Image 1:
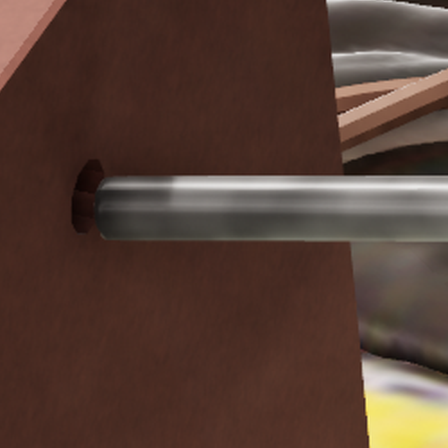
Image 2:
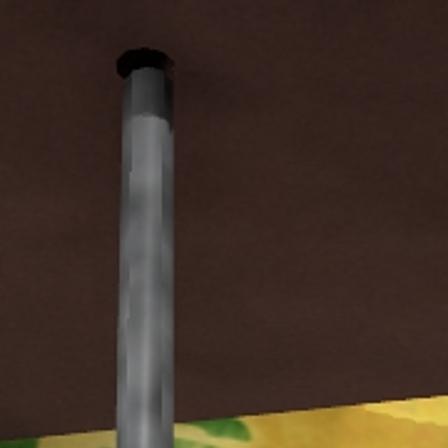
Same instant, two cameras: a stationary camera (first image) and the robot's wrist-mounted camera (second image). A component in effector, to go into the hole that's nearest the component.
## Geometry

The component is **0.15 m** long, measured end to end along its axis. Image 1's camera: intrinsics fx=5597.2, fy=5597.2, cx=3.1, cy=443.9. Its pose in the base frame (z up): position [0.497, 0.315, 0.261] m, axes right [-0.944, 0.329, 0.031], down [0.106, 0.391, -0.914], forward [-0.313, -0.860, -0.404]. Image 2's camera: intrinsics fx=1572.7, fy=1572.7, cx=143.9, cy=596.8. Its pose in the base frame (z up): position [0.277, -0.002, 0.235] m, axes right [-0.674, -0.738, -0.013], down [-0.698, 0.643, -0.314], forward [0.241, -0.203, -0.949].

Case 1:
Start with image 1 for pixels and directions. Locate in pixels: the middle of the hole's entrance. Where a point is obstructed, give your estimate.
(87, 196)

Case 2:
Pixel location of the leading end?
(103, 208)

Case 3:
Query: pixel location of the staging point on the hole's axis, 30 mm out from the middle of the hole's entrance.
(442, 270)

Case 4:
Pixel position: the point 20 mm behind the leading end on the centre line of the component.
(341, 208)

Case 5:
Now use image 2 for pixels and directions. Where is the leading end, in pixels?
(148, 83)

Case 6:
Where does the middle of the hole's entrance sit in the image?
(145, 67)

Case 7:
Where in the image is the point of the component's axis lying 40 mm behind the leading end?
(145, 410)

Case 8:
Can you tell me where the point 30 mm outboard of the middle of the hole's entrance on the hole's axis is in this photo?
(128, 336)

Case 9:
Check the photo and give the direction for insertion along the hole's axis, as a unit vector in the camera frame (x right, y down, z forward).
[0.05, -0.95, 0.31]

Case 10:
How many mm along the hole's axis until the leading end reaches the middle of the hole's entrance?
1.3 mm

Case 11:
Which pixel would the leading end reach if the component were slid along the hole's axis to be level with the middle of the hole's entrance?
(149, 73)

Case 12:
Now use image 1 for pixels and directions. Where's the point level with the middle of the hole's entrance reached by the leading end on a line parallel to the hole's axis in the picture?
(89, 205)

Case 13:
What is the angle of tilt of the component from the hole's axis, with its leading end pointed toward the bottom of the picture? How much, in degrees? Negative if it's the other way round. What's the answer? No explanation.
11

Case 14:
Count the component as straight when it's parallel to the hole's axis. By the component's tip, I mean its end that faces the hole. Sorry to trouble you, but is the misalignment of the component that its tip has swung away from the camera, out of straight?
Yes

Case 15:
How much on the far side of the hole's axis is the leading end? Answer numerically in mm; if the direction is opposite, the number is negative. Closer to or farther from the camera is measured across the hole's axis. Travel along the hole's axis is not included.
0.6

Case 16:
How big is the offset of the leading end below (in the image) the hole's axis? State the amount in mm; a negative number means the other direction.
0.6
